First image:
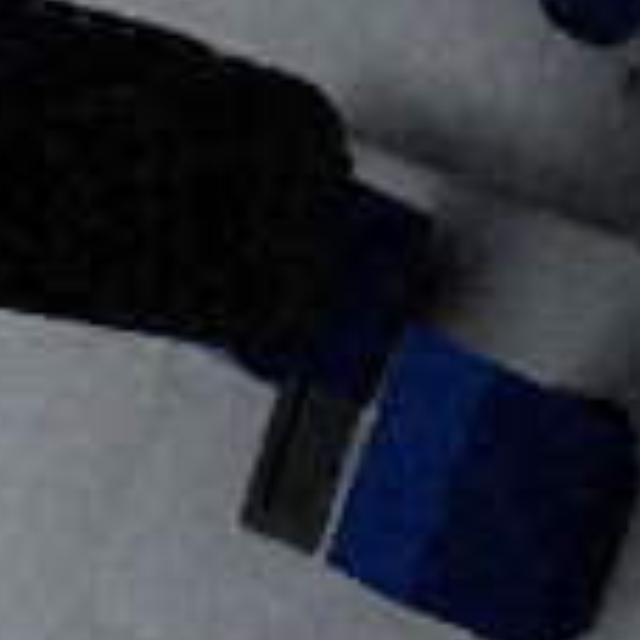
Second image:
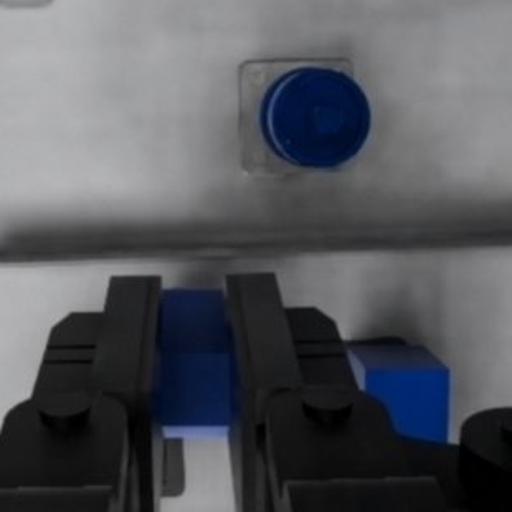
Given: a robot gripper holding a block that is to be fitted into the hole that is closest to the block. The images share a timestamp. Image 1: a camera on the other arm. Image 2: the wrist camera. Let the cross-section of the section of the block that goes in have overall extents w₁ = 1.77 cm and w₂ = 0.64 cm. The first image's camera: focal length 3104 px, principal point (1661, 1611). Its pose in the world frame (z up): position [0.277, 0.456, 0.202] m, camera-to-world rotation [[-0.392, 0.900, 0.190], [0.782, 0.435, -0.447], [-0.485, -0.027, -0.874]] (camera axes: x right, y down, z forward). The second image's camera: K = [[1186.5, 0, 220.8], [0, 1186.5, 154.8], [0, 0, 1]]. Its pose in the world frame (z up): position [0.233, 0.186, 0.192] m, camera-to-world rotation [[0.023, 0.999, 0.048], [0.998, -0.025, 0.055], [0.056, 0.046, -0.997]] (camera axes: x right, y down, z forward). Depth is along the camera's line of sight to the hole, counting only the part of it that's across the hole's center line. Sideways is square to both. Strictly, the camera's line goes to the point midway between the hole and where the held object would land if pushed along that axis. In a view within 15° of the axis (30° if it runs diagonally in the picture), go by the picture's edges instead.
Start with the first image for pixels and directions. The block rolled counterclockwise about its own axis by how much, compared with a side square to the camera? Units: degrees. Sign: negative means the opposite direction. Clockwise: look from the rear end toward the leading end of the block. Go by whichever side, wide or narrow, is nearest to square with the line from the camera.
0.0

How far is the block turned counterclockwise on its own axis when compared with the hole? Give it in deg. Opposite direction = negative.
-1.4

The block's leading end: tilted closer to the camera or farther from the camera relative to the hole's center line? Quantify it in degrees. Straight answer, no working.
1.4° closer

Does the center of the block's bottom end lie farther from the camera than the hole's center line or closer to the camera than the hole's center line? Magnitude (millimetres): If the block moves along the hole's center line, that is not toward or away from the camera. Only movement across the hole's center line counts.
7.9 mm closer
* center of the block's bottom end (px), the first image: (382, 304)
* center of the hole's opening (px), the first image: (314, 417)
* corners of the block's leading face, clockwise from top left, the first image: (394, 198), (435, 216), (370, 410), (330, 391)
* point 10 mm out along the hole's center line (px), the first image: (217, 376)
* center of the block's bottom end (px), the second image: (193, 346)
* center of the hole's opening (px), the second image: (141, 421)
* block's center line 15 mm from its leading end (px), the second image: (194, 370)
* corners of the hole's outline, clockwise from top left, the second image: (115, 357), (163, 356), (166, 484), (119, 486)
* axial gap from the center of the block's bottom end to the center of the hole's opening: 2.5 mm
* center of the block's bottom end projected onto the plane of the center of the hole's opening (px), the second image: (192, 343)
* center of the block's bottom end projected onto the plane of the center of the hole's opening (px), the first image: (405, 315)

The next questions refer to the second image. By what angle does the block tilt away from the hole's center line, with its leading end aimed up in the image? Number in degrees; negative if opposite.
0.3
